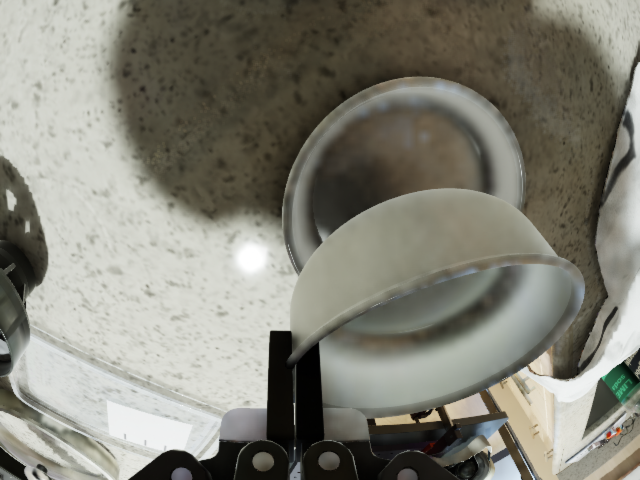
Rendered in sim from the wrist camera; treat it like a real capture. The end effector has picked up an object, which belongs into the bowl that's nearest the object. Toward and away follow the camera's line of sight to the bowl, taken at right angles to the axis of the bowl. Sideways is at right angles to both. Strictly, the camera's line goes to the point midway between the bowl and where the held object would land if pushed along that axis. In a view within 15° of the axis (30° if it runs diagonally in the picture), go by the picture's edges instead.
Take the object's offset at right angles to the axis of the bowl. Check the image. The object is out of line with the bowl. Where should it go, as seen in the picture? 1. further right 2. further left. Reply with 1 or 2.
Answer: 1

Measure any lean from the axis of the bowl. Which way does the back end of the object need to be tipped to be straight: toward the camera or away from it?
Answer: The back end needs to be tipped toward the camera.

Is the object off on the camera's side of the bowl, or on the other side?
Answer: the other side

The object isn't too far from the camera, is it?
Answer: Yes, it is.

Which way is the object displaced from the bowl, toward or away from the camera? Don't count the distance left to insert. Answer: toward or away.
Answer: away

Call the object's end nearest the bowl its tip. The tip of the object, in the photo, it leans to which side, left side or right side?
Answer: right

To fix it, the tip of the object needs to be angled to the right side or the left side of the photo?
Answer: It needs to be angled to the left side.

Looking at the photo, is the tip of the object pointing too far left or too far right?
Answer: It's pointing too far right.
